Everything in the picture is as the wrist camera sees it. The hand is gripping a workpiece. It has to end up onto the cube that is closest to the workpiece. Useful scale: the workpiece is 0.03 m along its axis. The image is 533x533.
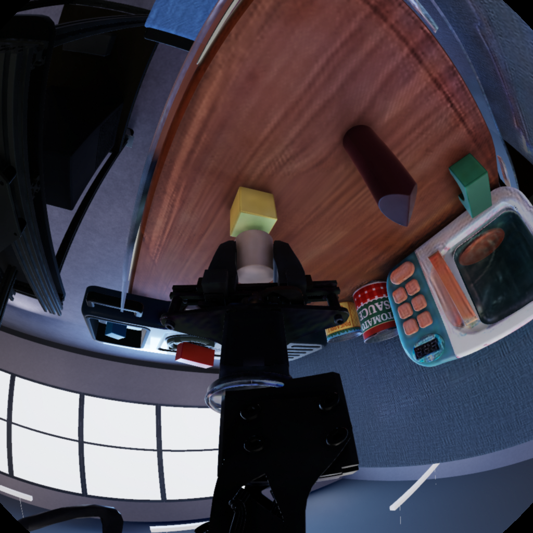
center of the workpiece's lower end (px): (253, 241)
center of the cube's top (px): (253, 228)
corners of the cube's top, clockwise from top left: (240, 210), (278, 219), (264, 242), (229, 236)
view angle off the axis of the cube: 48°
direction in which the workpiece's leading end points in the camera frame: [-0.05, -0.85, 0.53]
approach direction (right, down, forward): [-0.09, -0.83, 0.55]
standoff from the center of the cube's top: 0.0107 m
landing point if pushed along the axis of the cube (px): (252, 231)
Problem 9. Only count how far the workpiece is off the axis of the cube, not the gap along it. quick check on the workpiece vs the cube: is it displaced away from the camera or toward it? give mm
away from the camera, 3.7 mm
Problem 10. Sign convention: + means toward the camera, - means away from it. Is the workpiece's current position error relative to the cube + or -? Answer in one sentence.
The error is -.
